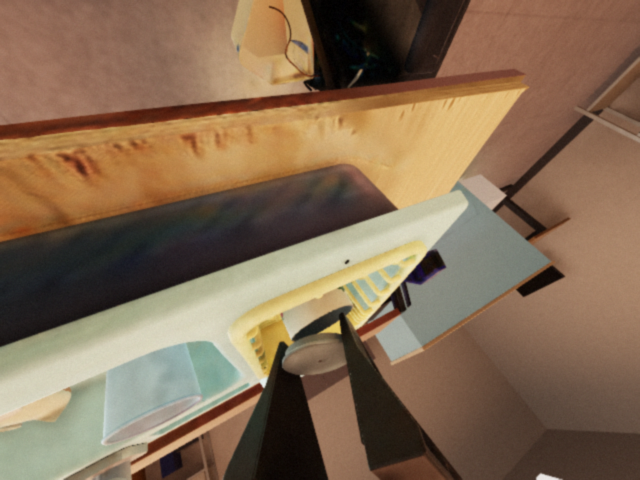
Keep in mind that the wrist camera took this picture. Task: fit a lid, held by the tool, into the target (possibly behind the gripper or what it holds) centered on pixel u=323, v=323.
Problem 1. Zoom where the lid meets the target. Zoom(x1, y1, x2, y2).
zoom(250, 270, 380, 400)
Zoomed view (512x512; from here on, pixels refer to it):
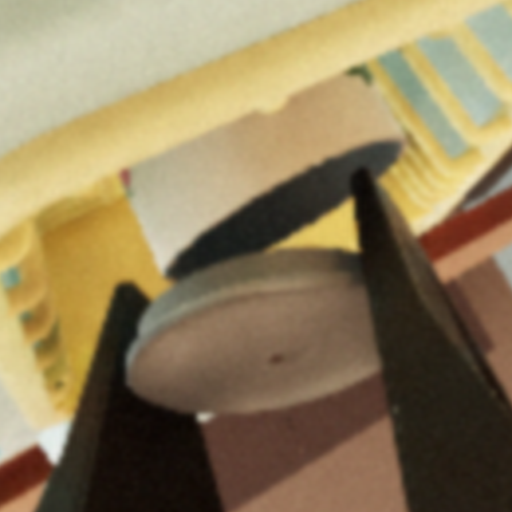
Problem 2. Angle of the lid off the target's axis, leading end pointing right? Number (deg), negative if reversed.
15
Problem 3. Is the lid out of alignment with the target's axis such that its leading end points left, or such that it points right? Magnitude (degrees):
right, 15°
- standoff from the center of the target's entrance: 10.5 mm
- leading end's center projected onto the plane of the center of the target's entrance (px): (239, 249)
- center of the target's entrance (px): (289, 209)
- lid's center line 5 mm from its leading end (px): (273, 341)
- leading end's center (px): (268, 309)
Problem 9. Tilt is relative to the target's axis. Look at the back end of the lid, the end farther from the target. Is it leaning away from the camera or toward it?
Toward it
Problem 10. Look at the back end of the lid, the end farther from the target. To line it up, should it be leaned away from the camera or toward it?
Away
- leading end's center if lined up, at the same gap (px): (320, 270)
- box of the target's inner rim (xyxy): [168, 137, 400, 277]
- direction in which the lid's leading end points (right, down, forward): [-0.17, -0.66, 0.73]
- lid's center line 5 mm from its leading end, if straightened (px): (282, 340)
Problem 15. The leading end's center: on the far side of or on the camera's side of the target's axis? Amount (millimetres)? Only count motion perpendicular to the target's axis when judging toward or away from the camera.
Hard to tell from this view: probably between 1.0 mm to the far side and 14.0 mm to the far side. I'd look again from closer, or from another side.
